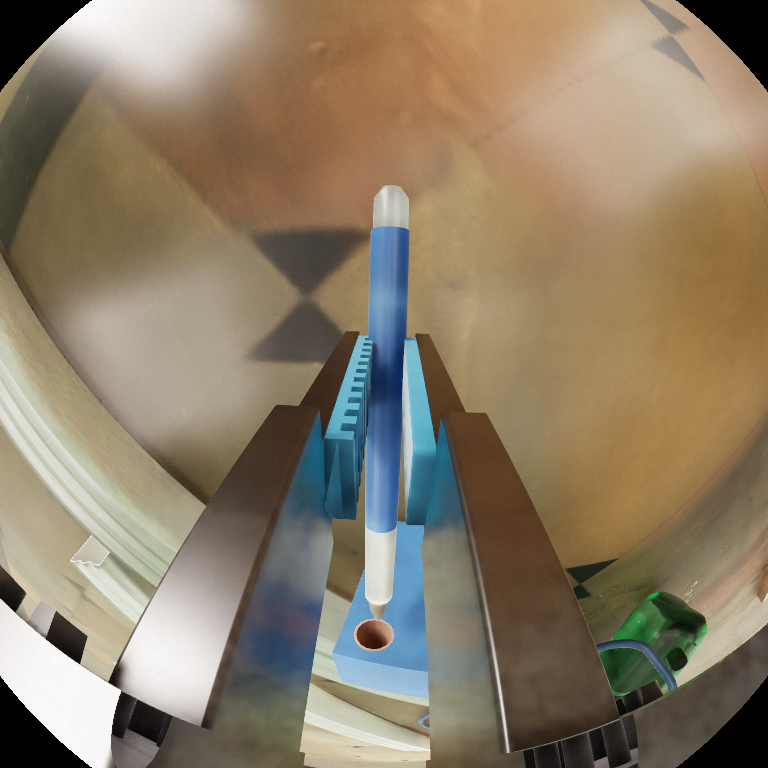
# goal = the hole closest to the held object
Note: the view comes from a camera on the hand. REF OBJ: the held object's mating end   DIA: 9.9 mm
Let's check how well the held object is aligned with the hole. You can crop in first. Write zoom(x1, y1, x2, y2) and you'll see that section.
zoom(310, 560, 420, 670)
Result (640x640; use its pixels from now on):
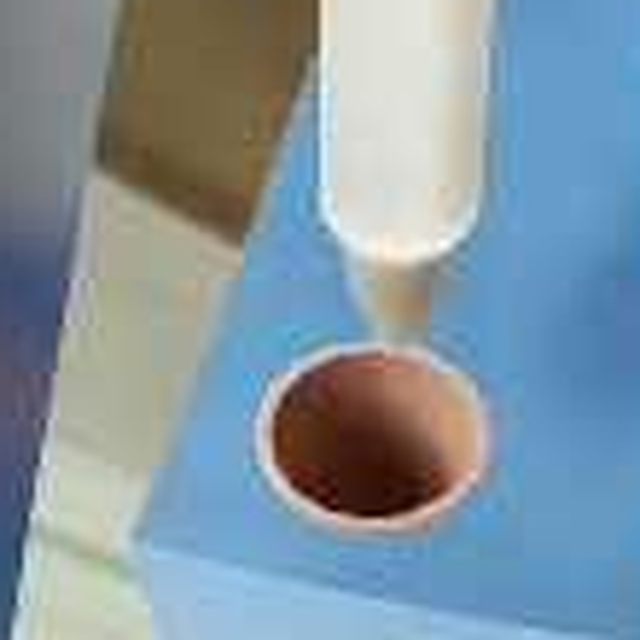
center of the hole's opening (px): x=372, y=433
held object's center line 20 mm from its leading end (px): x=400, y=173
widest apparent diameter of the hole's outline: 208 px
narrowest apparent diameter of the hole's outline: 167 px
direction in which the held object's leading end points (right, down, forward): [-0.03, 0.97, 0.22]
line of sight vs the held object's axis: 36 deg
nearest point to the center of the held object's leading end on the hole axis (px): x=366, y=352
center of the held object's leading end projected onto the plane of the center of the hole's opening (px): x=398, y=431
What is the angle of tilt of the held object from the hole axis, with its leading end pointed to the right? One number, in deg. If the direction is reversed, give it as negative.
-3
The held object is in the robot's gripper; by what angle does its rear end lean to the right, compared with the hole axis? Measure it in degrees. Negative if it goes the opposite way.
3
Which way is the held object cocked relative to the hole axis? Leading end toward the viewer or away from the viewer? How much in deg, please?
8 deg toward
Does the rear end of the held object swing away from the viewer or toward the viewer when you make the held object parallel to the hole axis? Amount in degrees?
8 deg toward
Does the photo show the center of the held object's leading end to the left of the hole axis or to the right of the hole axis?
right
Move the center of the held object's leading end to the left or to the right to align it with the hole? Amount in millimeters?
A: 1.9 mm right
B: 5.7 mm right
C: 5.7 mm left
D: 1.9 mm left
D
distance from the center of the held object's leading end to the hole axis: 1.9 mm
